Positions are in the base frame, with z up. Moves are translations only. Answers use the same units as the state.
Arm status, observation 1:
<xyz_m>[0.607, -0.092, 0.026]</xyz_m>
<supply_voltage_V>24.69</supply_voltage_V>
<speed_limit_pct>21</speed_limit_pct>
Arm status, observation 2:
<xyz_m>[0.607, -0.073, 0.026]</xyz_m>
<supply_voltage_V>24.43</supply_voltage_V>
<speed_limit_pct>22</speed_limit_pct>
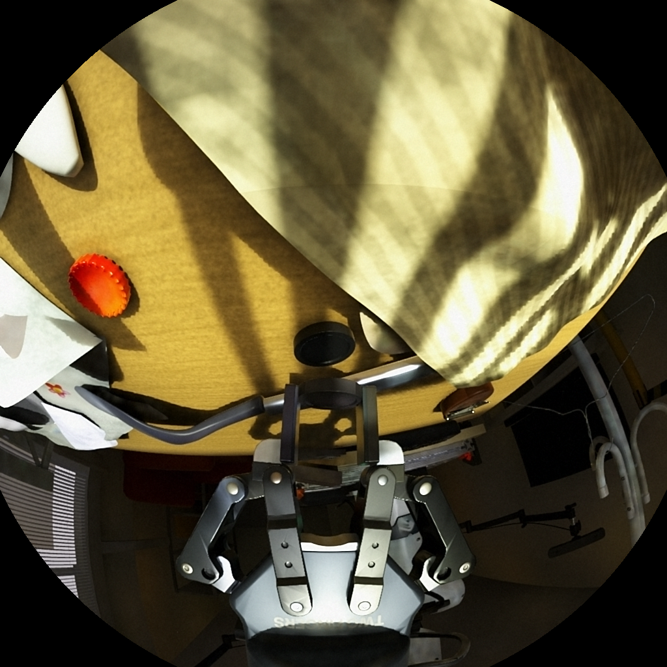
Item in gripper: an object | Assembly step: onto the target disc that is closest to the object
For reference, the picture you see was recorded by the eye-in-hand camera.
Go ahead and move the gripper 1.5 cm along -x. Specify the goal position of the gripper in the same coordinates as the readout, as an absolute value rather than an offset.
[0.592, -0.073, 0.026]
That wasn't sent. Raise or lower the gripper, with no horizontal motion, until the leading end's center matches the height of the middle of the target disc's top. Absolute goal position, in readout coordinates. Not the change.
[0.607, -0.073, 0.007]
